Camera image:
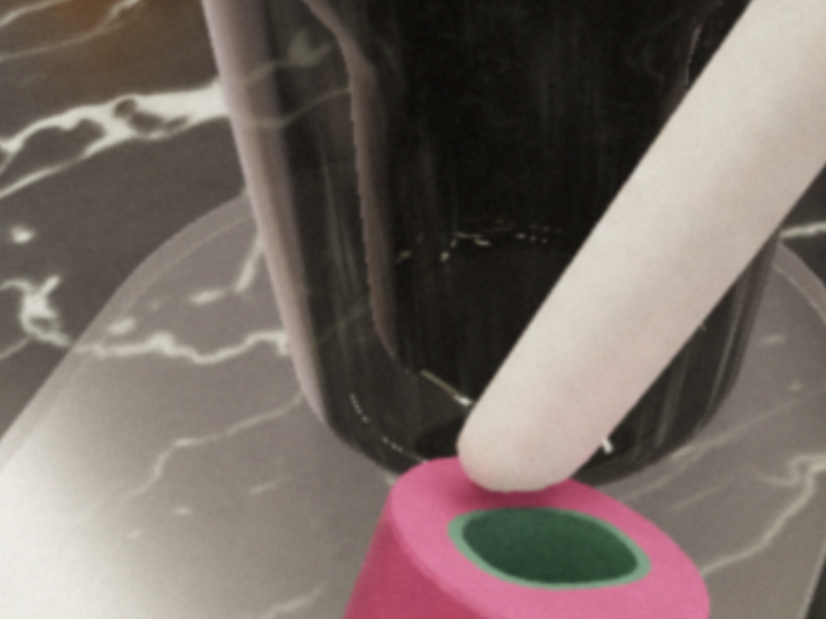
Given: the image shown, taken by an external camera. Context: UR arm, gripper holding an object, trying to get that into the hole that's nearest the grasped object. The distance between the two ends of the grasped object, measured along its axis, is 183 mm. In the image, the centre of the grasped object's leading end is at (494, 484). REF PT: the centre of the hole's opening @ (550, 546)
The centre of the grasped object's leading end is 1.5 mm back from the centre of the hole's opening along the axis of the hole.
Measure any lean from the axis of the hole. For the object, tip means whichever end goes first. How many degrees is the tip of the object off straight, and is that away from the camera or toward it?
5°, away from the camera

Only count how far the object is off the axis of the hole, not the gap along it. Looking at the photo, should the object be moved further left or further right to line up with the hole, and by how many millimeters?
Further right, 6 mm

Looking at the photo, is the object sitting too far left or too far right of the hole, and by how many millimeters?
Too far left, 6 mm

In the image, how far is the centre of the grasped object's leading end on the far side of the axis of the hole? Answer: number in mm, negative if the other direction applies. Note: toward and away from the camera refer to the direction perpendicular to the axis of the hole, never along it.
4

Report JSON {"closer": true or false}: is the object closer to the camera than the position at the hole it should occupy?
{"closer": false}

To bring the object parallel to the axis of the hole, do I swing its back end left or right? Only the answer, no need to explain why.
left

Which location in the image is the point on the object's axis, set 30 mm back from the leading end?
(696, 209)

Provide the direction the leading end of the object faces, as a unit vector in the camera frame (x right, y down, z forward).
[-0.43, 0.68, 0.60]

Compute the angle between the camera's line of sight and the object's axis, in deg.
60°

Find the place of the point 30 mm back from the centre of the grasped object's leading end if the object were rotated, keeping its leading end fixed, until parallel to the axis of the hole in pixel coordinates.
(627, 163)

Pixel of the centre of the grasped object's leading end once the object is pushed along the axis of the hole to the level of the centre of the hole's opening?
(489, 498)

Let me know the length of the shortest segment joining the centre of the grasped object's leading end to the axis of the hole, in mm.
8 mm
